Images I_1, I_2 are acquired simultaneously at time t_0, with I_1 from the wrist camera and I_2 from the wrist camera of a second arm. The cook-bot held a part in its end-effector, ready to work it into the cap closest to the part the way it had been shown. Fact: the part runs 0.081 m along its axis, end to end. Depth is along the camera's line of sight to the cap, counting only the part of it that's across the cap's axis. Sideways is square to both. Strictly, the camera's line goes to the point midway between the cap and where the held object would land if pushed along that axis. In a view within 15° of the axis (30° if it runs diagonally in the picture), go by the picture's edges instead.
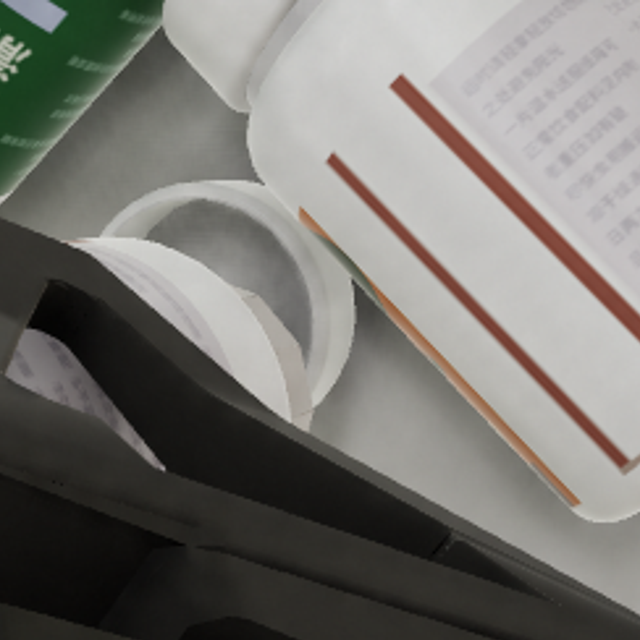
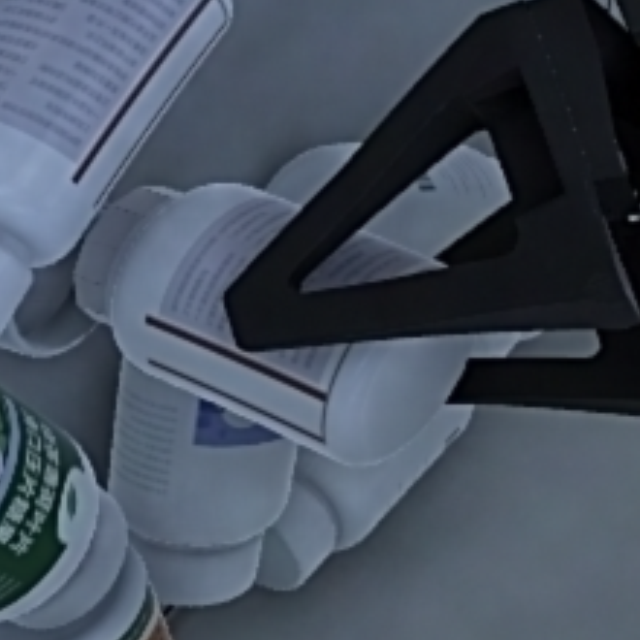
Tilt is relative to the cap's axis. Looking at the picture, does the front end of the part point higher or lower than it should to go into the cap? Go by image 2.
higher
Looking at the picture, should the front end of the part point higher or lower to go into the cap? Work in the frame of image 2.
lower
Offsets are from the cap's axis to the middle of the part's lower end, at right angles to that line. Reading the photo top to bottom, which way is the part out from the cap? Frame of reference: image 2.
Toward the top
